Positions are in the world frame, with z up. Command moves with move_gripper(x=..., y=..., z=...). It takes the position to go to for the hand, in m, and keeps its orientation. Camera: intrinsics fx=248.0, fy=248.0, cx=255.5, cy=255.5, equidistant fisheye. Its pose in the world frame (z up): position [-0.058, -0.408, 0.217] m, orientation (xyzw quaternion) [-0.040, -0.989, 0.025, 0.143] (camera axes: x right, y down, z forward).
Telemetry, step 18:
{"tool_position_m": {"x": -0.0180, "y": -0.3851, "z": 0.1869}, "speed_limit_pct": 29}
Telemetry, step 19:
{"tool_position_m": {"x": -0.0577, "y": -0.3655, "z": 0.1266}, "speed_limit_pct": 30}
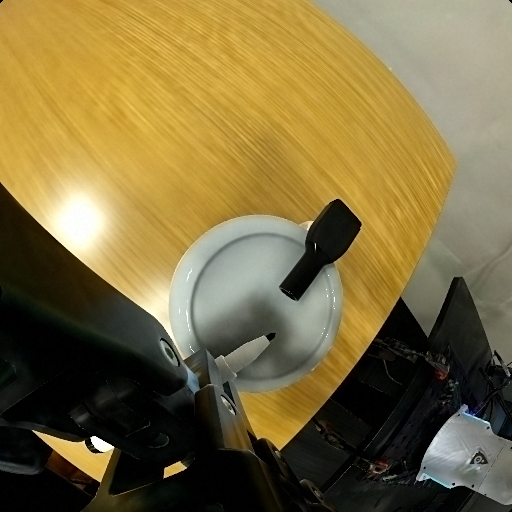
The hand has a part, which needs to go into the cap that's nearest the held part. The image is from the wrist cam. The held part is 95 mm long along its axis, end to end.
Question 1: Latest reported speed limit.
30%
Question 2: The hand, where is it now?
{"x": -0.0577, "y": -0.3655, "z": 0.1266}
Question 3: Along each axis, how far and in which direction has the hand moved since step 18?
{"x": -0.0397, "y": 0.0196, "z": -0.0603}
